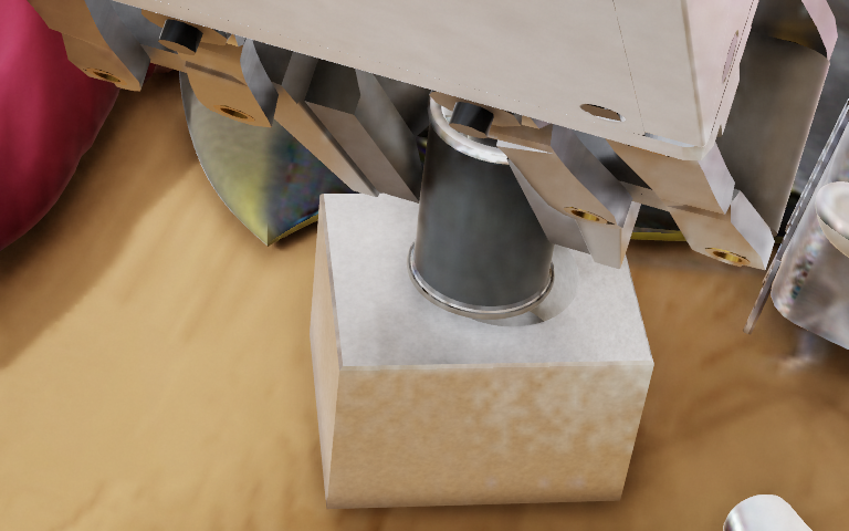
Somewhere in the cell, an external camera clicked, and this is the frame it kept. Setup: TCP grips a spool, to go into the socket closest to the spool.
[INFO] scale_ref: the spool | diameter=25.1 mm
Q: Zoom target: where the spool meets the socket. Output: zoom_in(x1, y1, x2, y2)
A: zoom_in(270, 30, 660, 420)
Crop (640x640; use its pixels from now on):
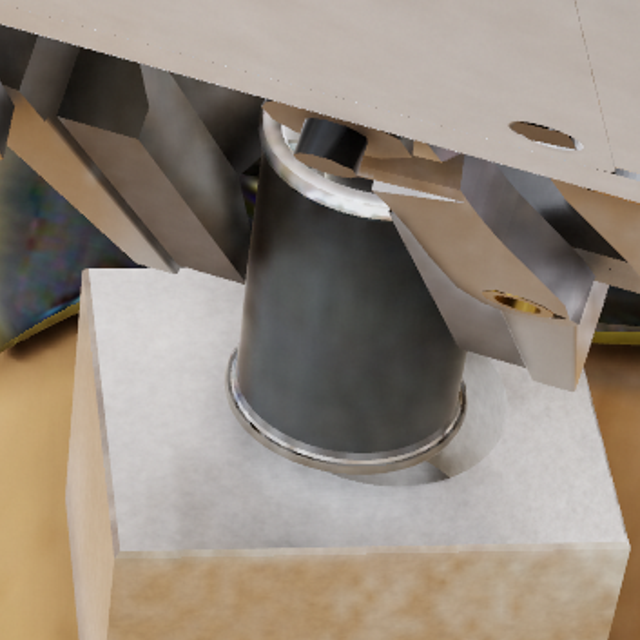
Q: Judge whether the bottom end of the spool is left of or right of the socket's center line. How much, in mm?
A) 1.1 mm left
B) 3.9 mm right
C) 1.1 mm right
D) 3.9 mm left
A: D
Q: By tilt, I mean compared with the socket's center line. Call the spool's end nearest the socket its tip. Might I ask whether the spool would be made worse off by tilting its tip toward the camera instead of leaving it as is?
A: Yes
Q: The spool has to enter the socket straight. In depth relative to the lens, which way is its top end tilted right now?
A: Away from the lens
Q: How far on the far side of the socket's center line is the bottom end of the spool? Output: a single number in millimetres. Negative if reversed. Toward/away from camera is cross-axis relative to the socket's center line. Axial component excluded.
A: -3.1
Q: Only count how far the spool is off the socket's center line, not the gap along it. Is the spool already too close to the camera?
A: Yes
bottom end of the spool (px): (345, 392)
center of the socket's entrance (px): (382, 395)
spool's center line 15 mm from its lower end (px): (362, 279)
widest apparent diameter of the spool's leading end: 245 px
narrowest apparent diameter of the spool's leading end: 159 px
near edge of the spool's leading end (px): (332, 473)
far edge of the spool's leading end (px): (358, 315)
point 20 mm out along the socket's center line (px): (406, 252)
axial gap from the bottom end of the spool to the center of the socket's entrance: 2.6 mm
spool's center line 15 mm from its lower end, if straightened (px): (362, 284)
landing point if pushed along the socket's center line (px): (342, 409)
